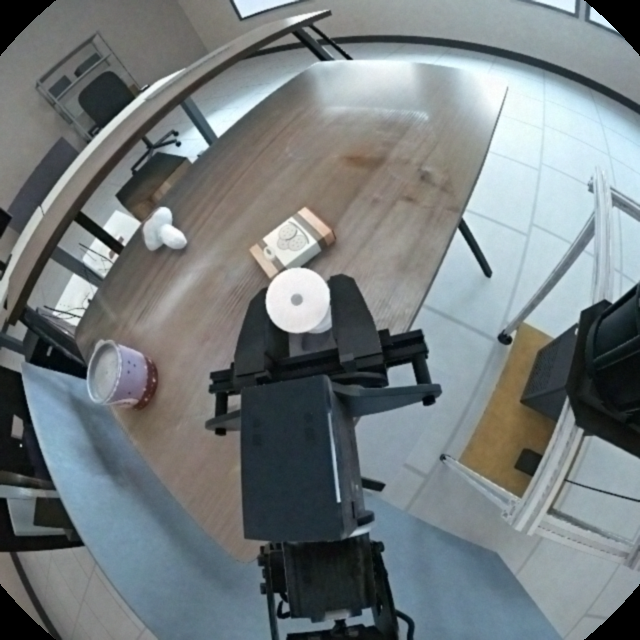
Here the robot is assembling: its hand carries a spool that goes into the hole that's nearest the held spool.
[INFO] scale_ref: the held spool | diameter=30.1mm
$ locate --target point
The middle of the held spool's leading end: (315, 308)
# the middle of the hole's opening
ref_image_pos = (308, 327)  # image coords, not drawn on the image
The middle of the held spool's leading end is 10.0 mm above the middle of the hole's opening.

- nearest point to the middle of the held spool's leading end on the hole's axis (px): (303, 322)
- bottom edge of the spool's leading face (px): (316, 333)
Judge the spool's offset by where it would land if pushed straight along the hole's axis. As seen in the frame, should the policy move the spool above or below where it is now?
Below
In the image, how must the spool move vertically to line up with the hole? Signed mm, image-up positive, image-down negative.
-8.2 mm
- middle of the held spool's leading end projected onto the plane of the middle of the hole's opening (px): (319, 315)
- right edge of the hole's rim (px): (332, 325)
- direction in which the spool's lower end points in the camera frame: [0.16, 0.04, 0.99]
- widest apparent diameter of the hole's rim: 48 px
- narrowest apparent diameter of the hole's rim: 42 px
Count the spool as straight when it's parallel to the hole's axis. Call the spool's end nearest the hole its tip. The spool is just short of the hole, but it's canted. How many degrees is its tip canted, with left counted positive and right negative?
+6°
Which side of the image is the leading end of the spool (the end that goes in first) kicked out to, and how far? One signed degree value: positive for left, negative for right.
6°
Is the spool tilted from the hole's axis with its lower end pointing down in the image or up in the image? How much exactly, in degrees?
up, 19°
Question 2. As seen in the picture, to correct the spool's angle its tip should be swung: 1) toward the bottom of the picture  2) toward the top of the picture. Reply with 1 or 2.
1
